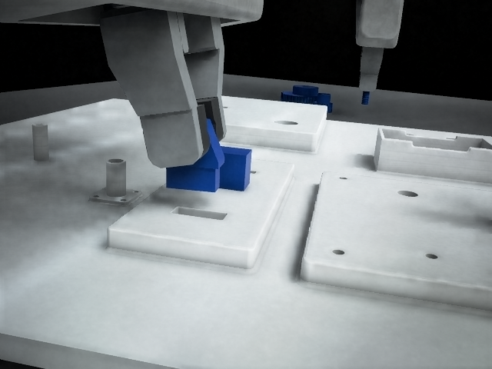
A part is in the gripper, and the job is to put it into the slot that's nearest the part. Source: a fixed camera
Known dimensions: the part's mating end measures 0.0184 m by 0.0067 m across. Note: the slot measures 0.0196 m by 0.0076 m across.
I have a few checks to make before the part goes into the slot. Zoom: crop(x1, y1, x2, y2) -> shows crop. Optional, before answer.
crop(120, 140, 250, 270)
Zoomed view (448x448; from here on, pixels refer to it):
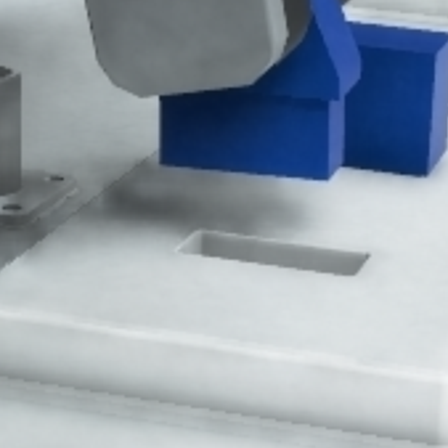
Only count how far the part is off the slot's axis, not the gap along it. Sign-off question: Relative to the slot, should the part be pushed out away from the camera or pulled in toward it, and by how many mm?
In toward the camera, 4.5 mm
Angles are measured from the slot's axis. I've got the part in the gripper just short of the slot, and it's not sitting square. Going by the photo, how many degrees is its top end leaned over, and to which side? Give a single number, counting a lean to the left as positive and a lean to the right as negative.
2°
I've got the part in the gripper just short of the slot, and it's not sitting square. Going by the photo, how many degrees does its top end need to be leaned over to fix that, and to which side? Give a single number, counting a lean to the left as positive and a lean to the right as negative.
-2°
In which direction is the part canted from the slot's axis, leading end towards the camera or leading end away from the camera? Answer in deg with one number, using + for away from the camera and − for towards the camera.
0
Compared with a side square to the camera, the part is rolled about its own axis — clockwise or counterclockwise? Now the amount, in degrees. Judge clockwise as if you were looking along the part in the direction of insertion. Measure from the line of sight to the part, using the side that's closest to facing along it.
16° clockwise
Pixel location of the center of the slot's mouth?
(273, 251)
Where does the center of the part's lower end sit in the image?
(252, 163)
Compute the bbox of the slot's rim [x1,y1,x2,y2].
[174, 228, 371, 276]
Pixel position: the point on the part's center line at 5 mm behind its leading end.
(252, 119)
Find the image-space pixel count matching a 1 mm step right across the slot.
9.4
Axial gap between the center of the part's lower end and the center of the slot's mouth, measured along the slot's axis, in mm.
8.3 mm
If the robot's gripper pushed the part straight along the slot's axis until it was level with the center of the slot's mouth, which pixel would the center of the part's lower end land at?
(249, 236)
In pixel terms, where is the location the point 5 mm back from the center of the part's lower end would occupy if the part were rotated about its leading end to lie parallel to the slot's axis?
(254, 119)
